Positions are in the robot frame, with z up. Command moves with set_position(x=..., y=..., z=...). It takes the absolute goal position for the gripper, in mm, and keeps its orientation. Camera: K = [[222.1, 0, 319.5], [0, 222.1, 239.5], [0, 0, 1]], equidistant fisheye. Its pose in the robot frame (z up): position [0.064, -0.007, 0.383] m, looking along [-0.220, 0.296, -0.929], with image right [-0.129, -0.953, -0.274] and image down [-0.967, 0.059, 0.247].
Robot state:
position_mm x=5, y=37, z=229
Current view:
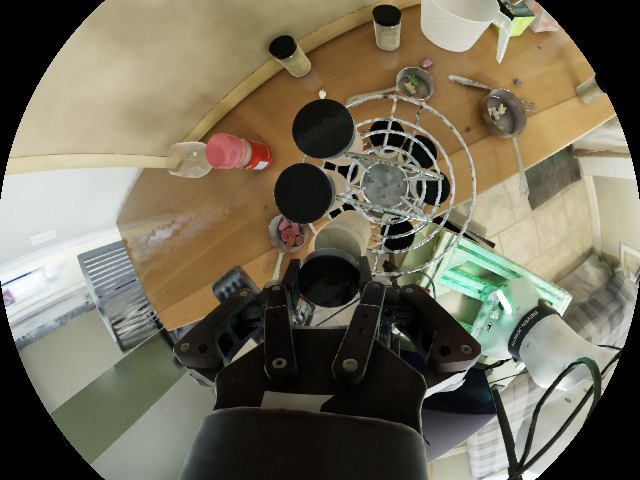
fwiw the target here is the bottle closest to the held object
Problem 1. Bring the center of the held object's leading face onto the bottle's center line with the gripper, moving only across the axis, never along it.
set_position(x=20, y=33, z=229)
